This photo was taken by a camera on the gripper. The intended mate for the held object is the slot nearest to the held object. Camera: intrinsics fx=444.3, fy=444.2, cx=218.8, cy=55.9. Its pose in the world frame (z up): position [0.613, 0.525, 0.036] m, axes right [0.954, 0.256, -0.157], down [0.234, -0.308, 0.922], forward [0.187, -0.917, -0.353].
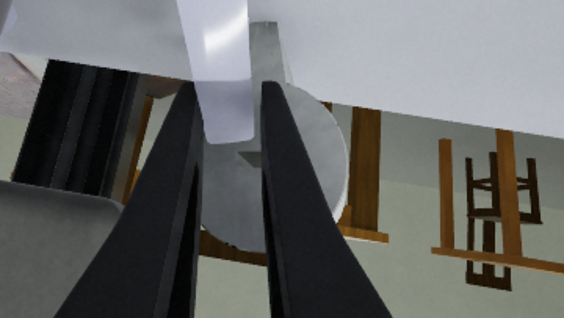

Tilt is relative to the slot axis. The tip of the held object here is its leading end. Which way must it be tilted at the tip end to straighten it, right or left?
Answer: right

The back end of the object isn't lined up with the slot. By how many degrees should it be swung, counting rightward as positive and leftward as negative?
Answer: -12°

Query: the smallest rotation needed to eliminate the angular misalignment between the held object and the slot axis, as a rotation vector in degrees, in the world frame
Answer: [5, 3, 11]

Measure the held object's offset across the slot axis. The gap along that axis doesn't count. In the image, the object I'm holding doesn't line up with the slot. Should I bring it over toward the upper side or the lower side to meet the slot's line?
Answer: lower

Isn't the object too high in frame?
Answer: Yes

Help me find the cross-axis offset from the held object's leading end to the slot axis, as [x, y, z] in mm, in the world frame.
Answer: [4.4, 2.5, 1.5]

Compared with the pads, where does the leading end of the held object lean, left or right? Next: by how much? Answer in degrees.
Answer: 1° left

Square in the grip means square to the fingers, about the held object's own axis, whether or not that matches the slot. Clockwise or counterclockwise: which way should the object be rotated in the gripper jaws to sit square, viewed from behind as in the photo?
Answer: Clockwise

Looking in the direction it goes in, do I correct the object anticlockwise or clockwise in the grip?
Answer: clockwise

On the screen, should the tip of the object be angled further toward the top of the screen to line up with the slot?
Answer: Yes

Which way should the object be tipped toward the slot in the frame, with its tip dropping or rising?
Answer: rising

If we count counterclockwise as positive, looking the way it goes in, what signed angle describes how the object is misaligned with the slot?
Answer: 9°

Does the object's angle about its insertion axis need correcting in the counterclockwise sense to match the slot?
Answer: No.
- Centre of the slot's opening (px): [259, 159]
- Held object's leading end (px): [230, 139]
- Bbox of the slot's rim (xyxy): [235, 151, 283, 168]
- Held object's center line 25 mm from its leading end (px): [228, 105]
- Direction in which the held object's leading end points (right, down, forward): [0.04, 0.46, 0.89]
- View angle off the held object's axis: 17°
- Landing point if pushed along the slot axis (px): [243, 152]
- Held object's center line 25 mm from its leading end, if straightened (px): [204, 114]
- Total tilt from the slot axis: 13°
